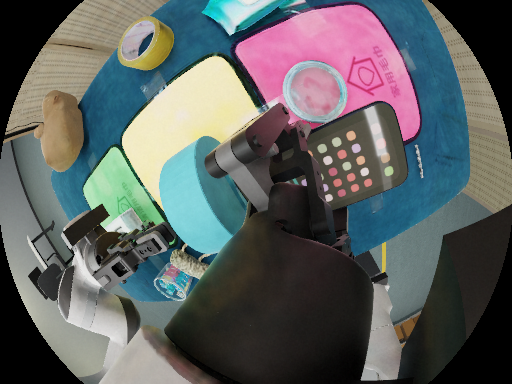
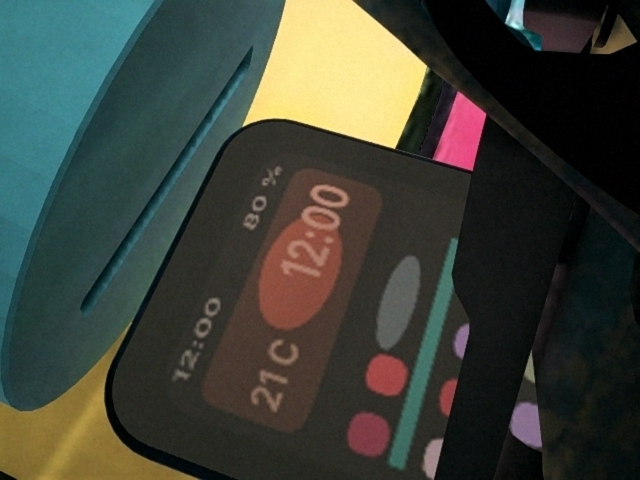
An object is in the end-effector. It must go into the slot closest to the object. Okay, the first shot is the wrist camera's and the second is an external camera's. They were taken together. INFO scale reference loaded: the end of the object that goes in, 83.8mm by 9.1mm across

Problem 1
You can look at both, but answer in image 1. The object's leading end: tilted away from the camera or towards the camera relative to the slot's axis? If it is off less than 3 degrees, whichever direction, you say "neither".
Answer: away
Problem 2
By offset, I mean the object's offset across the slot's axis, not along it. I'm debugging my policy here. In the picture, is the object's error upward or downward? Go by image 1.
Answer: Downward
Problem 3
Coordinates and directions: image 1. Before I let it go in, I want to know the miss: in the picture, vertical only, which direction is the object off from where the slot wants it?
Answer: Down
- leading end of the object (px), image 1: (250, 203)
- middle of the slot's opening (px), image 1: (232, 186)
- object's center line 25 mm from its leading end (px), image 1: (268, 195)
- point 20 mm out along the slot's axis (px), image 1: (247, 179)
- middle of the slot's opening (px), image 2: (176, 169)
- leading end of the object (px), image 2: (171, 253)
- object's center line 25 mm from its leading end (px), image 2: (274, 286)
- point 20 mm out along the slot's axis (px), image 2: (246, 204)
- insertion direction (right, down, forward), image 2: [-0.89, -0.46, -0.03]
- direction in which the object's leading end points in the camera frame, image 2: [-0.95, -0.29, 0.15]
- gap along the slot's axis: 12.0 mm
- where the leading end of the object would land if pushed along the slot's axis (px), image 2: (124, 229)
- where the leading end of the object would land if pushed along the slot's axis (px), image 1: (241, 207)
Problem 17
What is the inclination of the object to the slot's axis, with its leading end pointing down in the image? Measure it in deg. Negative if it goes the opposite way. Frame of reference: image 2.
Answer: +9.4
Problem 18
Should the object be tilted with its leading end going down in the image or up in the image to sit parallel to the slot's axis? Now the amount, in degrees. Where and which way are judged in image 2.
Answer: 9.4 degrees up
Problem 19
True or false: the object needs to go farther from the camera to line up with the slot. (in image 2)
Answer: True
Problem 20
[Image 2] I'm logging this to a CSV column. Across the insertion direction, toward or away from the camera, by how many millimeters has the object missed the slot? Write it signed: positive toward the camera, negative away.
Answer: 18.1
